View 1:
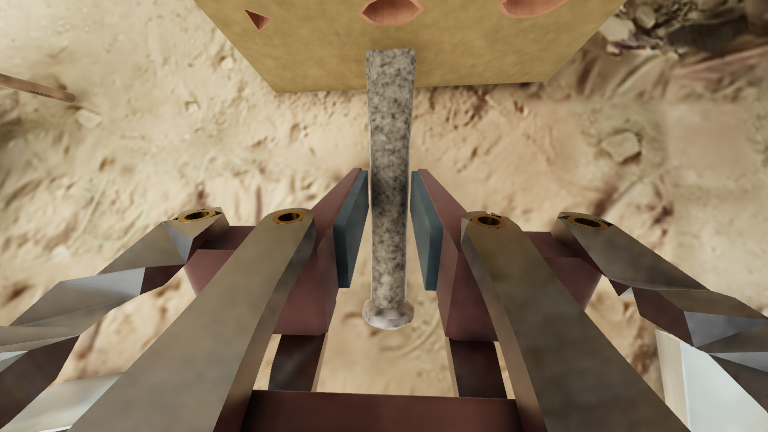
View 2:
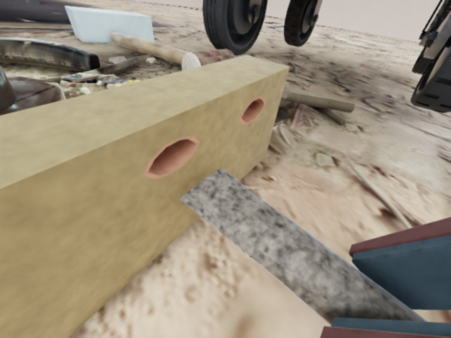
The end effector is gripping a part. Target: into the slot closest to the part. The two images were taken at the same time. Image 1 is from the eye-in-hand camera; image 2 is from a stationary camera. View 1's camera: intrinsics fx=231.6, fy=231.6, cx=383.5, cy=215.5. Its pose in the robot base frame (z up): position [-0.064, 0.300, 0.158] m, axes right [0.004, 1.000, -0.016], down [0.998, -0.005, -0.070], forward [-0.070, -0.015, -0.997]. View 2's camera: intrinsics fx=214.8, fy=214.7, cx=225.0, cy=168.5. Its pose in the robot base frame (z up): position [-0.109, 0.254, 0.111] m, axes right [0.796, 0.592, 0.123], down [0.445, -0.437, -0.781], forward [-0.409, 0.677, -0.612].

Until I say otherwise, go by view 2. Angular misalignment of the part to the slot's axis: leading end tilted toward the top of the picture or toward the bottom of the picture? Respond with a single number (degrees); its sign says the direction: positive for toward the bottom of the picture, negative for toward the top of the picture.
-7
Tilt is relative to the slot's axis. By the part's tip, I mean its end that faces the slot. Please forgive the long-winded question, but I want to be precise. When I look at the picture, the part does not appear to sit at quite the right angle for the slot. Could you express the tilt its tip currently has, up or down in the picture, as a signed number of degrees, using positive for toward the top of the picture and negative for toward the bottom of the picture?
+7°
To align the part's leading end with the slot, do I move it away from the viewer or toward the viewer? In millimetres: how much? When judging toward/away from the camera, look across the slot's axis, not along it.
3.0 mm toward
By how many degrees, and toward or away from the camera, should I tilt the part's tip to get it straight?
6 degrees, away from the camera.
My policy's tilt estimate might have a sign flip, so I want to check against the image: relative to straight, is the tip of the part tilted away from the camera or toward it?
The tip is tilted toward the camera.
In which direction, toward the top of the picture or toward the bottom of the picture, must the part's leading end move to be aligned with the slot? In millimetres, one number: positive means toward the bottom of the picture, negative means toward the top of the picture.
-2.7
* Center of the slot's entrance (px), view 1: (390,11)
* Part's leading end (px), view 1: (390,49)
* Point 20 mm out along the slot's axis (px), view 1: (390,53)
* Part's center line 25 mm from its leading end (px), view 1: (390,105)
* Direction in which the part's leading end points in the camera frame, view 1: [0.01, -1.00, -0.09]
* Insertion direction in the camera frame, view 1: [0.00, -1.00, 0.07]
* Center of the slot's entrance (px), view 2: (174,156)
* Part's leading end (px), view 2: (202,181)
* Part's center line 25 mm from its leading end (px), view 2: (254,224)
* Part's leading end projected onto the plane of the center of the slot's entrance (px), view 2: (174,164)
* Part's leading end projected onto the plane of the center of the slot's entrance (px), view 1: (390,19)
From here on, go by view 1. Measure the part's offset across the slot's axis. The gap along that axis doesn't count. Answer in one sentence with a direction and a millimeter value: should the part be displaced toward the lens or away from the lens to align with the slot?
It should be displaced 4.0 mm toward the lens.
